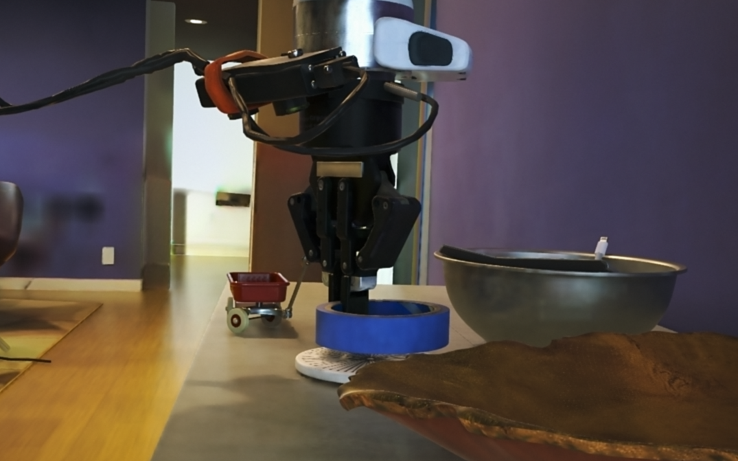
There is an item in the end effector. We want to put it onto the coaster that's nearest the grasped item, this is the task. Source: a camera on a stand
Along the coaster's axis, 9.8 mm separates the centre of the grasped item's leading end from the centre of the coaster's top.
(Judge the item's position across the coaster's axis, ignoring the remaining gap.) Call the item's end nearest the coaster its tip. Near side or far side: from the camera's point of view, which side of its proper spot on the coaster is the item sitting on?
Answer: Far side
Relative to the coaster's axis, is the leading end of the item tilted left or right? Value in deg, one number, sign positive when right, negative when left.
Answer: 1.7
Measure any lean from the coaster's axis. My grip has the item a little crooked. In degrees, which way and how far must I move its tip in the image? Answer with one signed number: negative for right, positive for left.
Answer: 1.7°
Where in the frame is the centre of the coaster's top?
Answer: (370, 358)
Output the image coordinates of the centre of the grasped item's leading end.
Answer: (382, 341)
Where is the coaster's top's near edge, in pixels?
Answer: (369, 375)
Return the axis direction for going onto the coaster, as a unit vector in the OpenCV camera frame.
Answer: [-0.04, 1.00, 0.08]
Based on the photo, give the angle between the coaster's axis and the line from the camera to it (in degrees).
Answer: 78.5°
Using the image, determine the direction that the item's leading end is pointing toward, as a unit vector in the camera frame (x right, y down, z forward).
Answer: [-0.01, 1.00, 0.08]
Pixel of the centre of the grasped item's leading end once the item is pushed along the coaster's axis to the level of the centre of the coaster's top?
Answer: (381, 355)
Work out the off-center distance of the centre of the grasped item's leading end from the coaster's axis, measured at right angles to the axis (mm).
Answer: 17.3 mm
